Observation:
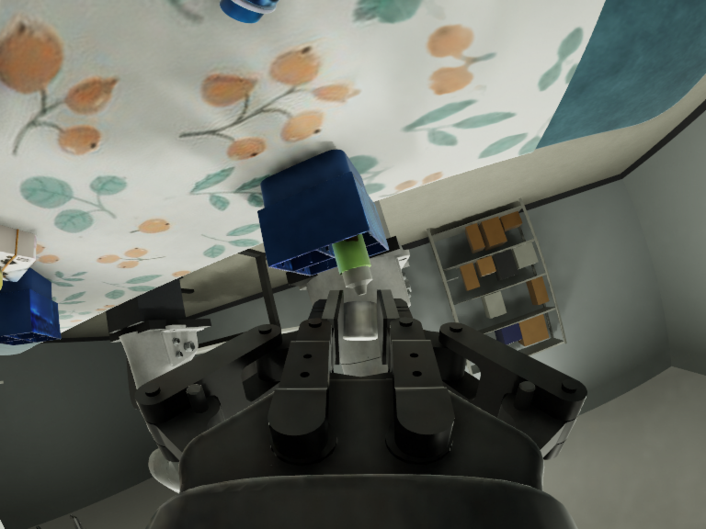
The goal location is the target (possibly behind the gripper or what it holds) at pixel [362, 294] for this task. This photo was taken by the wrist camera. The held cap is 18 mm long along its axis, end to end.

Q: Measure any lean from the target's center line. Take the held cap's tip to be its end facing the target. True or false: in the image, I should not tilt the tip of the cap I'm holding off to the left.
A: False

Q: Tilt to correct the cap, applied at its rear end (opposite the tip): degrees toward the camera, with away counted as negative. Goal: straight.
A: -8°

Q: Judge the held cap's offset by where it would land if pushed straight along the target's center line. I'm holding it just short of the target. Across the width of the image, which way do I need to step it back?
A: To the right.
